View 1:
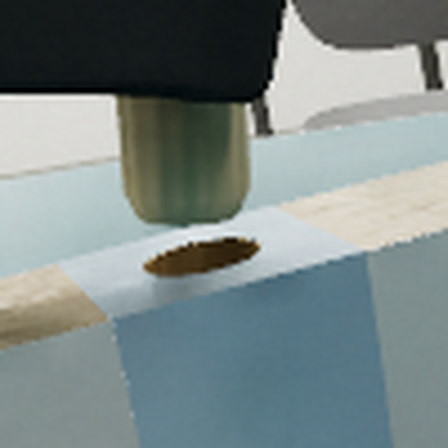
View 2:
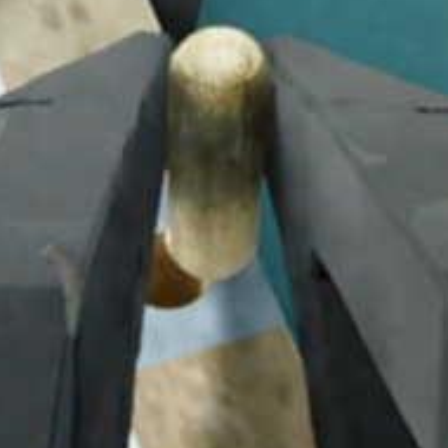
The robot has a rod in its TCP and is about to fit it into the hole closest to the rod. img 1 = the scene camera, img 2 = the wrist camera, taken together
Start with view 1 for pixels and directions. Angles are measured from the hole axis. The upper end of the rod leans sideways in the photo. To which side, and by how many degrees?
Right, 8°
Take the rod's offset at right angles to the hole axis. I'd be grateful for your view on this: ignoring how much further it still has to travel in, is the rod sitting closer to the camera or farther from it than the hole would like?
closer
